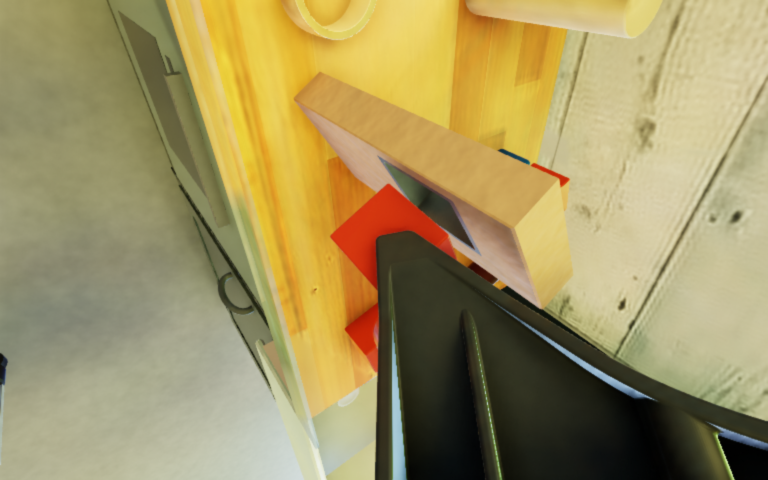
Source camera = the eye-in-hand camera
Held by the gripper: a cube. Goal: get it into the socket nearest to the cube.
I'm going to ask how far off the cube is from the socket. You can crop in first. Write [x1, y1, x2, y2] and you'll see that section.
[340, 70, 580, 310]
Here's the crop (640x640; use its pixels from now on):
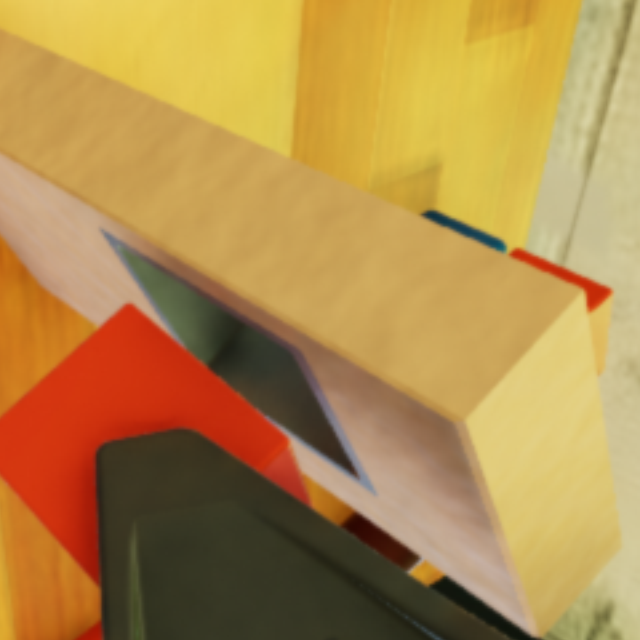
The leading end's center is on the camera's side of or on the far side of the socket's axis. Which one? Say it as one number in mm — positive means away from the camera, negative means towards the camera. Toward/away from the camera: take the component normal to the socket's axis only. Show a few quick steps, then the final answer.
Leading end at [230, 418], socket at [239, 363]
Gap along the axis ≈ 8.0 mm
Pushed straight in, it lands at [270, 375]
Its miss has a component of 12.1 px towards the camera
Scale that way ≈ 1.6 px/mm
Offset = 12.1 / 1.6 = 7.6 mm
So: -7.6
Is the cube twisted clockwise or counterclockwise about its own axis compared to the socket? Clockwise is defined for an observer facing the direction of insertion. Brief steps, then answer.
Across its leading end, its midline runs from [158, 354] to [310, 490]
Matched to the socket, that would run from [163, 363] to [307, 481]
So it's rolled about 8° clockwise
So: Clockwise
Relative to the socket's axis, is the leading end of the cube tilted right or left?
Right
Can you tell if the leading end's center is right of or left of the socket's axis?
Right
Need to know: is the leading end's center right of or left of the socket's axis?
Right
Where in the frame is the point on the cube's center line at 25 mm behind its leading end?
[92, 543]
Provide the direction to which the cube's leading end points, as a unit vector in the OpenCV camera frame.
[0.74, -0.67, 0.08]
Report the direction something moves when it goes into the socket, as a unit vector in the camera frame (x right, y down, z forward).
[0.68, -0.73, 0.08]
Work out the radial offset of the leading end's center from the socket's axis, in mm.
8.7 mm
